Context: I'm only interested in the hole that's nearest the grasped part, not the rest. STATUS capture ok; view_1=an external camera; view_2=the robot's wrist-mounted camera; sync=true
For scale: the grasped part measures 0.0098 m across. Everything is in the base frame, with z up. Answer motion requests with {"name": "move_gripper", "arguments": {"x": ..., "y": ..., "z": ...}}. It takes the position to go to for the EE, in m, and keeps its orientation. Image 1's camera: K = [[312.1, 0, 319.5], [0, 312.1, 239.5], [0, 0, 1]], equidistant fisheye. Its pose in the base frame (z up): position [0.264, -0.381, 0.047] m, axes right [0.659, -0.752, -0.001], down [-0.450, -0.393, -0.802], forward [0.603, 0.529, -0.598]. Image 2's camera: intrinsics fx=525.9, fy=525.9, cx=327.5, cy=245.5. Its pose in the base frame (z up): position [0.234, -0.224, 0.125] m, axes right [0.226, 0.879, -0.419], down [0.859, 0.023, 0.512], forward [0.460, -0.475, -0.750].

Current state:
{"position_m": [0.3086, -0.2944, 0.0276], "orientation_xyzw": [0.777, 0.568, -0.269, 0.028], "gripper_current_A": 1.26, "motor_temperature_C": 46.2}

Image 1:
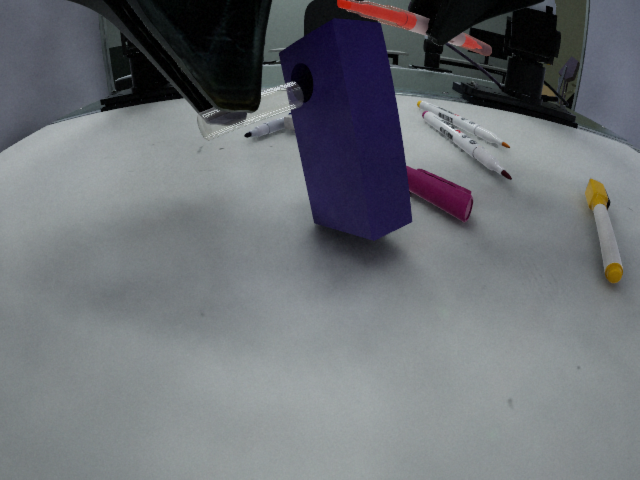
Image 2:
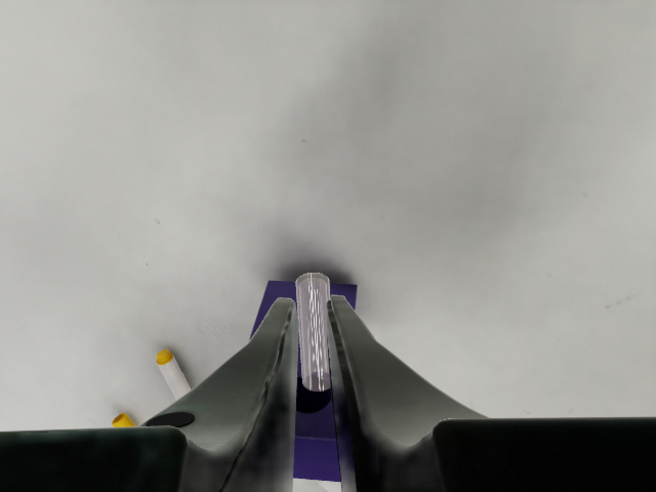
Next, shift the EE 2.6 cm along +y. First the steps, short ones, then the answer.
Now at [0.3086, -0.2944, 0.0276]
Move by [0.0000, 0.0260, 0.0000]
x: 0.3086 + 0.0000 = 0.3086
y: -0.2944 + 0.0260 = -0.2684
z: 0.0276 + 0.0000 = 0.0276
Answer: {"name": "move_gripper", "arguments": {"x": 0.3086, "y": -0.2684, "z": 0.0276}}
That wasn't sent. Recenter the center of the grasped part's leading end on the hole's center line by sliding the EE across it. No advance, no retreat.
{"name": "move_gripper", "arguments": {"x": 0.3083, "y": -0.2958, "z": 0.0318}}
